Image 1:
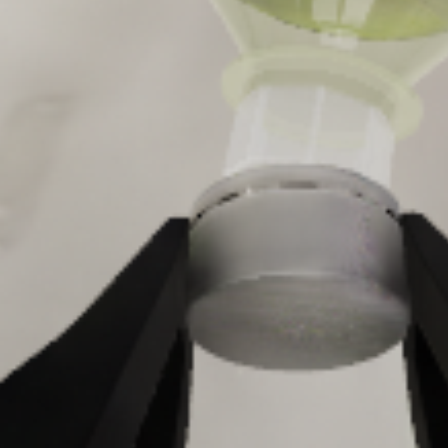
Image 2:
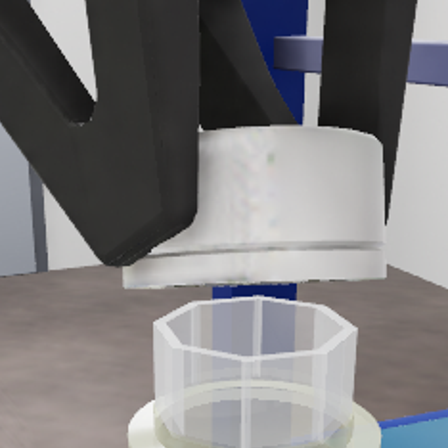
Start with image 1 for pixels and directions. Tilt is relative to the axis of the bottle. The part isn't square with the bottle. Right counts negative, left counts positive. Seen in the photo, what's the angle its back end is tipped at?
-9°

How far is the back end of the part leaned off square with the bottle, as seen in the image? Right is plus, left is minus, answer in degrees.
9°

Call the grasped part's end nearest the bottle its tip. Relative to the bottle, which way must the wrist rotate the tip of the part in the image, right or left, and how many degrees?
Right, 9 degrees

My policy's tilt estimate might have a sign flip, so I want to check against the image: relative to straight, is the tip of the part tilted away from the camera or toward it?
The tip is tilted away from the camera.

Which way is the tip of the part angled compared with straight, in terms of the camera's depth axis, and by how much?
Away from the camera, 14°

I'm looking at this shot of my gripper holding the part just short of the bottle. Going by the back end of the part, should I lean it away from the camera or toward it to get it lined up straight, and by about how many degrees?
Away from the camera, 14°
